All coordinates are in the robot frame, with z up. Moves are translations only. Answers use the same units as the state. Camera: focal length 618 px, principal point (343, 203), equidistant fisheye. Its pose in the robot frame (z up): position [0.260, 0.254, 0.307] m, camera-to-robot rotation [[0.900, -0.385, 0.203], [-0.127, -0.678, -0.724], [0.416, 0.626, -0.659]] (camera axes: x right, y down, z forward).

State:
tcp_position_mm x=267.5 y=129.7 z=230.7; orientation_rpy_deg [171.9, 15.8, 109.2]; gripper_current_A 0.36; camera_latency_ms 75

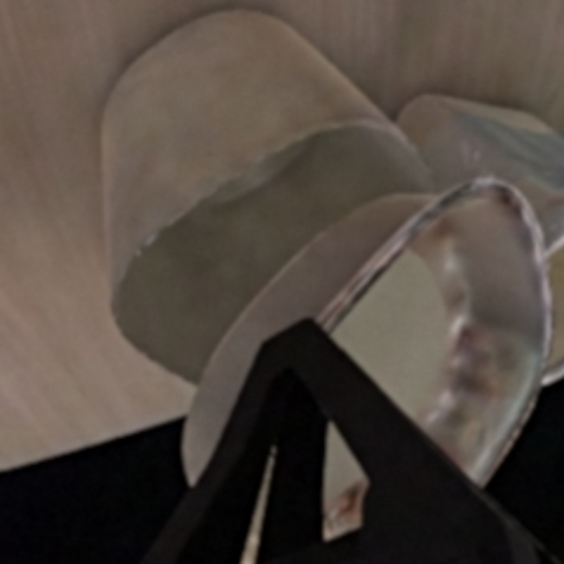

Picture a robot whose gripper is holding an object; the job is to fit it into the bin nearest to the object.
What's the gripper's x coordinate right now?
267.5 mm
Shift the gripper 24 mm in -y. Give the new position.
x=267.5 y=105.7 z=230.7
